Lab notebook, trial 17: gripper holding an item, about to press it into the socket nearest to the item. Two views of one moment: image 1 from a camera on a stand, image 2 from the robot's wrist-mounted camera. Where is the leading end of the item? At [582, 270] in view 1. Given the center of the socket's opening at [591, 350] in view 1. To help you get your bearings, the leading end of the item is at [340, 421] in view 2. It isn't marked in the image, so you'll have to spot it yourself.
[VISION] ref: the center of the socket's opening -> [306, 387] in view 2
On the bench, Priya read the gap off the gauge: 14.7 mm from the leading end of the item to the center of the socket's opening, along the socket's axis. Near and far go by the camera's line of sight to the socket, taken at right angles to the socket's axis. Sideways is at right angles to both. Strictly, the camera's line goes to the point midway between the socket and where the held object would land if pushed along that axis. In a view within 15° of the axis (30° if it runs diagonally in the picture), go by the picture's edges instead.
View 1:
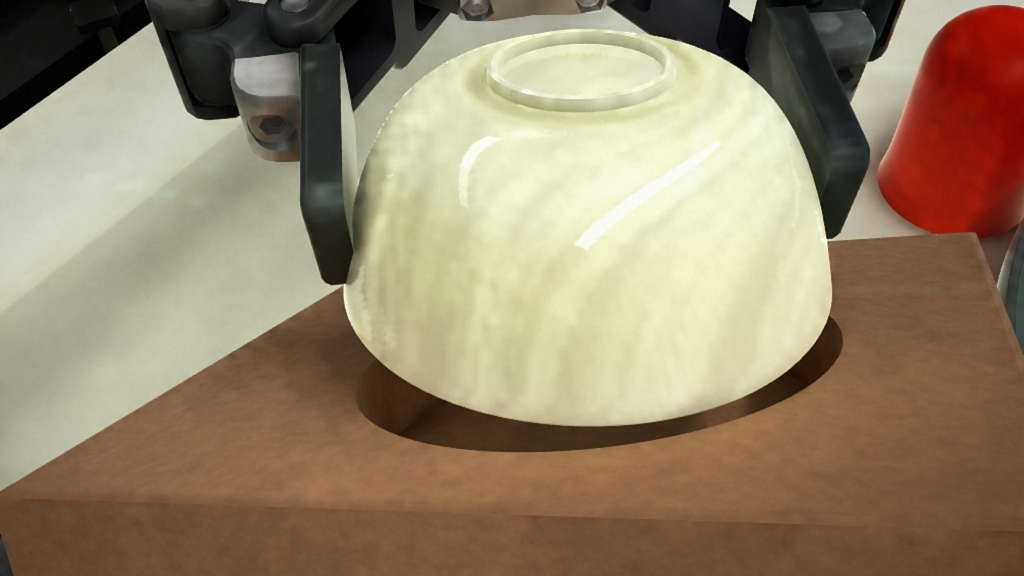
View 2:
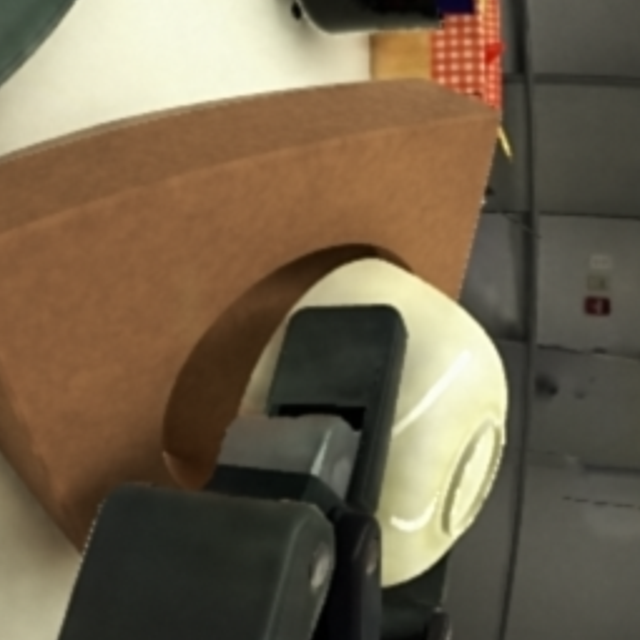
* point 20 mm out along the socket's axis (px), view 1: [576, 240]
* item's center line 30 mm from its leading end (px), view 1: [580, 109]
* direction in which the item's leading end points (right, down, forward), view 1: [0.05, 0.82, 0.56]
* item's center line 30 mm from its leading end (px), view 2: [447, 466]
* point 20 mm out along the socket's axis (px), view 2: [353, 437]
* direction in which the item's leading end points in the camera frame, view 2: [-0.80, -0.32, 0.51]
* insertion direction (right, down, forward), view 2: [-0.59, -0.60, 0.53]
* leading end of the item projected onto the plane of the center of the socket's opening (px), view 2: [306, 386]
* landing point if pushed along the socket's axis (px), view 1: [593, 350]
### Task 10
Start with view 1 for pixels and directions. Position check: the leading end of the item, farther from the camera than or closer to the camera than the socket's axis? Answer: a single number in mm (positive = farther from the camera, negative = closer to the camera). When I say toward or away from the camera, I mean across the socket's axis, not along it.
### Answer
-0.3
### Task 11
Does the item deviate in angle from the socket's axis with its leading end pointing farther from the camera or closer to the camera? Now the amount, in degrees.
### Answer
farther, 19 degrees
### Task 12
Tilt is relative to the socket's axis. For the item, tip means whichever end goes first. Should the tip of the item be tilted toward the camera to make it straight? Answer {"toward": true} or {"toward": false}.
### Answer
{"toward": true}
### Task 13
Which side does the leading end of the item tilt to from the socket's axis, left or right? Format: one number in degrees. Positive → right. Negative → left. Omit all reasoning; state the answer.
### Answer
-6
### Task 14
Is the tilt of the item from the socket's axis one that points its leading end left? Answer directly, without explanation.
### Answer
yes
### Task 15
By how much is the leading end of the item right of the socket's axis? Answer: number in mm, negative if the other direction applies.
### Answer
+0.4
